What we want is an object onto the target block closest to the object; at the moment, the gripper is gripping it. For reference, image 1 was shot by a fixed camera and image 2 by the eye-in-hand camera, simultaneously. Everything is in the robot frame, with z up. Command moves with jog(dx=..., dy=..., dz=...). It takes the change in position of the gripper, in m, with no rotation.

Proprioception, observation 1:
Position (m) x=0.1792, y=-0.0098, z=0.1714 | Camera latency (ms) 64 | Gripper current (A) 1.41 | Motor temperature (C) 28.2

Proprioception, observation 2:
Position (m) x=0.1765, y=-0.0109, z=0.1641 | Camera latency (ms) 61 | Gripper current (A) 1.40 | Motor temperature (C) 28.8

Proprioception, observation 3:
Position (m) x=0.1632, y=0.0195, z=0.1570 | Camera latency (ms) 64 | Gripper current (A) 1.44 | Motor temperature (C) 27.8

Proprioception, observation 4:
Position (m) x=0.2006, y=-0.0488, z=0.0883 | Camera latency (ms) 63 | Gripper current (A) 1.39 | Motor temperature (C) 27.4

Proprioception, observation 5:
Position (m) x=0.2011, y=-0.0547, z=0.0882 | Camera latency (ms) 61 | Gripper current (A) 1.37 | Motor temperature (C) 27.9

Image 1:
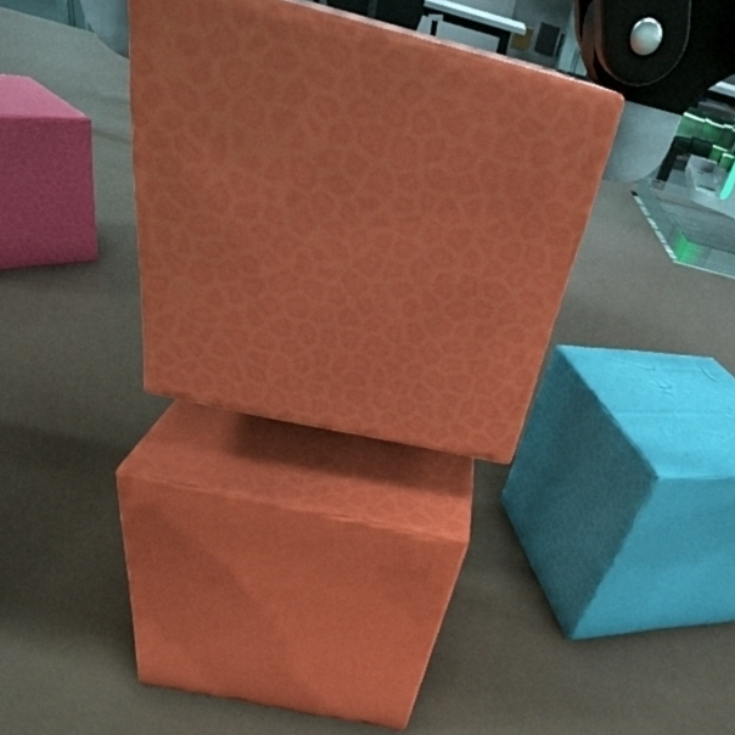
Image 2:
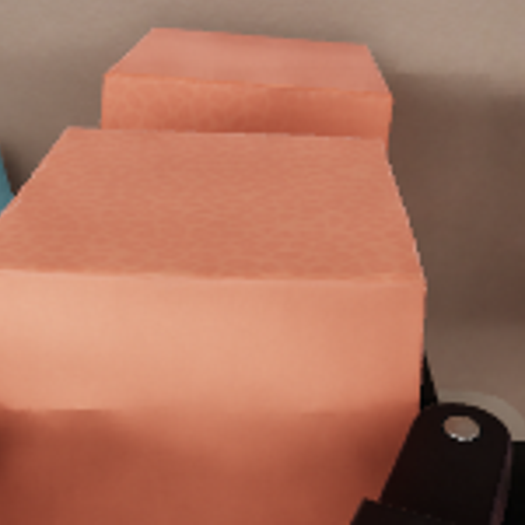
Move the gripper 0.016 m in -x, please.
jog(dx=-0.0160, dy=0.0000, dz=0.0000)
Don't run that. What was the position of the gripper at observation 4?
x=0.2006, y=-0.0488, z=0.0883
